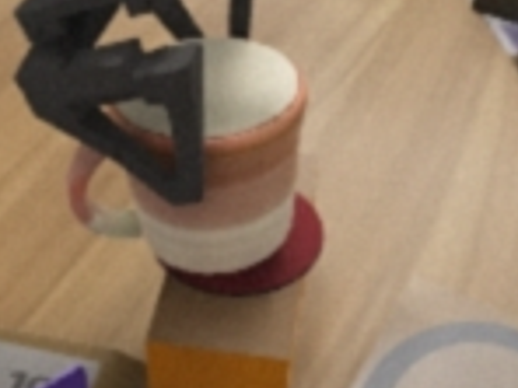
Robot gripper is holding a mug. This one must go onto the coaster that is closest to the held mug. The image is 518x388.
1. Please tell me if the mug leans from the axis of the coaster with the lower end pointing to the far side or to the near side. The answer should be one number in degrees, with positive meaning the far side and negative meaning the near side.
0

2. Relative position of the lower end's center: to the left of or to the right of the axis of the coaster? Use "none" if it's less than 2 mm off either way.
Left

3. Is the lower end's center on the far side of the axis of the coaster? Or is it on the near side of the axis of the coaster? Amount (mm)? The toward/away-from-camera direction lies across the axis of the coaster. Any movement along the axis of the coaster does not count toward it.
Can't tell exactly from this view: somewhere between 16.0 mm to the near side and 4.0 mm to the near side. A closer look or another angle would help.
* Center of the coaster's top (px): (236, 229)
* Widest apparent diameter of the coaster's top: 175 px
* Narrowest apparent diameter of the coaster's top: 120 px
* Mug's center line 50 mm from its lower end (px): (209, 141)
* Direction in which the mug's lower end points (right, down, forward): [0.11, 0.73, 0.68]
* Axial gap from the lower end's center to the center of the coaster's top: 13.5 mm
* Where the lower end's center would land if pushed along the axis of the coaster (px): (216, 241)
